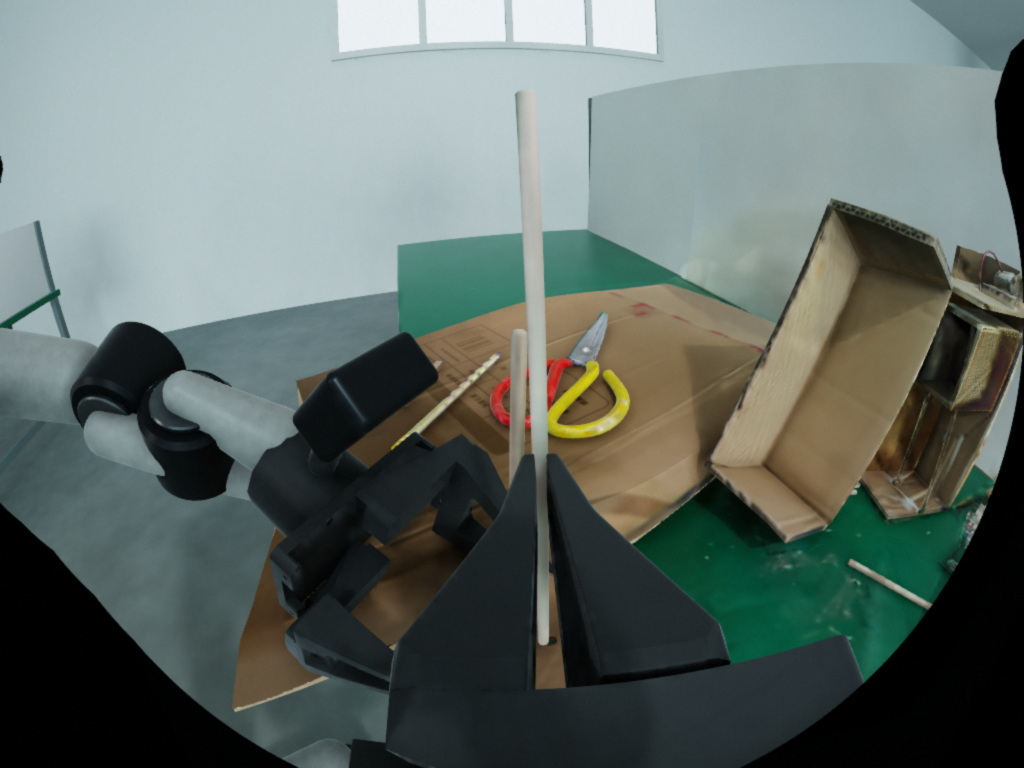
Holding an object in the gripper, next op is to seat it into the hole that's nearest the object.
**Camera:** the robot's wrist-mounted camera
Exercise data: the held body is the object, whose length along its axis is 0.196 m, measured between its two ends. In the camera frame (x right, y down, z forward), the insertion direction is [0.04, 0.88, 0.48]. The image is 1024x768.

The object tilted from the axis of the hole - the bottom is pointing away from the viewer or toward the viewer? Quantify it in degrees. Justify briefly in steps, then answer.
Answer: Bottom at (543, 641)
50 mm back along its center line: (542, 572)
If it were straight, that would be at (545, 572)
The difference has a component of 0.3 px away from the viewer
At about 2.19 px/mm, that's 0.3 / 2.19 = 0.1 mm
Its top leans asin(0.1 / 50) = 0° that way
Answer: 0 deg
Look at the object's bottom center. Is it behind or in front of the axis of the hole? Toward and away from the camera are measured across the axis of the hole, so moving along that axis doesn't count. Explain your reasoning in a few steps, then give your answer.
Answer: Bottom at (543, 641), hole at (551, 640)
Gap along the axis ≈ 2.6 mm
Pushed straight in, it lands at (543, 644)
Its miss has a component of 4.0 px toward the viewer
Scale that way ≈ 1.92 px/mm
Offset = 4.0 / 1.92 = 2.1 mm
Answer: in front
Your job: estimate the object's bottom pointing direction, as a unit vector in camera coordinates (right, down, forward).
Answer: [0.05, 0.88, 0.48]
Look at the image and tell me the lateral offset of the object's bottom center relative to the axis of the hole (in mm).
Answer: 4.2
